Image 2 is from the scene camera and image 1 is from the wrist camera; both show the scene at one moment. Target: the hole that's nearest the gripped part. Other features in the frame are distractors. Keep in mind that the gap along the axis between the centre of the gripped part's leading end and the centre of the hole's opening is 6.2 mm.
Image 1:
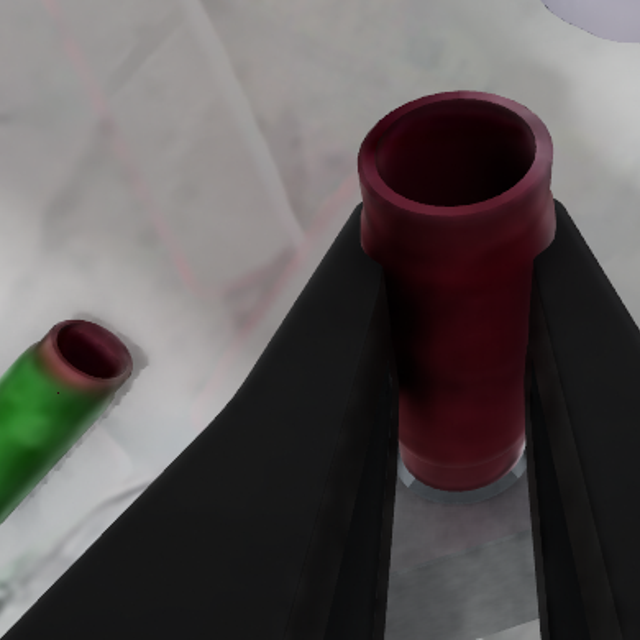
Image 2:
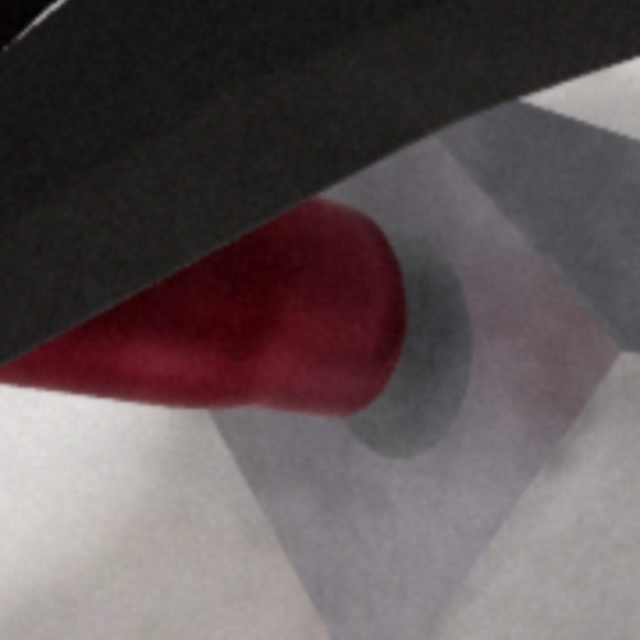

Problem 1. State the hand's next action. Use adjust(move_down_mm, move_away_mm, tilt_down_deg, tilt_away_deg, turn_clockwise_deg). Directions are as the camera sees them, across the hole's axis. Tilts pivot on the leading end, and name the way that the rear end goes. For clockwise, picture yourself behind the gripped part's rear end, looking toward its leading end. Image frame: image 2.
adjust(1.3, 1.6, 2, 4, 0)
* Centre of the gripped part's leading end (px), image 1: (463, 440)
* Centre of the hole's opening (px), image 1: (463, 448)
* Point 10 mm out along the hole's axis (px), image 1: (463, 409)
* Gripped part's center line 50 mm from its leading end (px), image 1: (457, 203)
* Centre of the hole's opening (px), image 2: (391, 339)
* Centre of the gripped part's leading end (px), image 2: (334, 309)
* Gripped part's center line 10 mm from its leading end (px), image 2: (204, 280)
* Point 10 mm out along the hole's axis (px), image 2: (266, 320)
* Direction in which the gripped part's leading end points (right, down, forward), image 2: [0.65, 0.16, 0.74]
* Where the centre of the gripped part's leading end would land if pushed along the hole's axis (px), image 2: (409, 321)
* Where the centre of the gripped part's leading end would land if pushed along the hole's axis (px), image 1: (463, 464)
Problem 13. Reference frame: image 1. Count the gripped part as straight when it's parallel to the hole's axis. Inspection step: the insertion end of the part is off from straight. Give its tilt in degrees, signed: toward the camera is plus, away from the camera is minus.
-4°
